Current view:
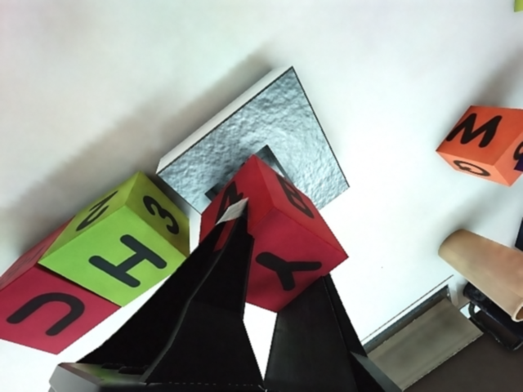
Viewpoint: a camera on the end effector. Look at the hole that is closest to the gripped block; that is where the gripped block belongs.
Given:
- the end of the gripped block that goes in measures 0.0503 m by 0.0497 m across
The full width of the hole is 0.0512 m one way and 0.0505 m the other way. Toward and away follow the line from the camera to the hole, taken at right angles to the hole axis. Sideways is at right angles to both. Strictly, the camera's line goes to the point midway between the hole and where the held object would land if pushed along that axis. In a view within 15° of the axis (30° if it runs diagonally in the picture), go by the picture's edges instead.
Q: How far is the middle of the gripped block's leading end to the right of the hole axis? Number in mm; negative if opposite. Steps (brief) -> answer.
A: Leading end at [257, 205], hole at [257, 196]
Gap along the axis ≈ 11.9 mm
Pushed straight in, it lands at [252, 197]
Its miss has a component of 5.1 px to the left
Scale that way ≈ 1.46 px/mm
Offset = 5.1 / 1.46 = 3.5 mm
Final answer: -3.5

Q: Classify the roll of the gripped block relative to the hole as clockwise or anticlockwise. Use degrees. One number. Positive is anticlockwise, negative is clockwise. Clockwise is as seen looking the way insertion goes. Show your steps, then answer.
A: Across its leading end, its midline runs from [232, 230] to [284, 177]
Matched to the hole, that would run from [225, 225] to [290, 184]
So it's rolled about 15° anticlockwise
Final answer: 15

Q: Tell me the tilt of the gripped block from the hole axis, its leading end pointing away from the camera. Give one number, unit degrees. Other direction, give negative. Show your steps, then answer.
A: Leading end at [257, 205]
50 mm back along its center line: [275, 268]
If it were straight, that would be at [288, 259]
The difference has a component of 2.2 px further from the camera
At about 1.54 px/mm, that's 2.2 / 1.54 = 1.4 mm
Its back end leans asin(1.4 / 50) = 2° that way, so its leading end points nearer to the camera
Final answer: -2

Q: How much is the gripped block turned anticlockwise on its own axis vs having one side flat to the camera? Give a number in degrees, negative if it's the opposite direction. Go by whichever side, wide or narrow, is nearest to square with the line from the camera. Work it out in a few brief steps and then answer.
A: Across its leading end, its midline runs from [232, 230] to [284, 177]
Square to the camera, that would run from [219, 216] to [294, 194]
So it's rolled about 35° anticlockwise
Final answer: 35

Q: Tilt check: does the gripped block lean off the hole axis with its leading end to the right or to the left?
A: Right

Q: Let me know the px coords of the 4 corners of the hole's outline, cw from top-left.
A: [203, 193], [267, 144], [303, 198], [249, 239]

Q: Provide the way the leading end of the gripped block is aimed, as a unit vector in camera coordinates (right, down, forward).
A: [-0.18, -0.53, 0.83]

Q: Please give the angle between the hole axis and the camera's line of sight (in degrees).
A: 31 degrees

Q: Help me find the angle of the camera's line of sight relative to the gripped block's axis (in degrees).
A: 36 degrees

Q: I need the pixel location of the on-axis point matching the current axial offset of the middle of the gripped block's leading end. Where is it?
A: [262, 204]
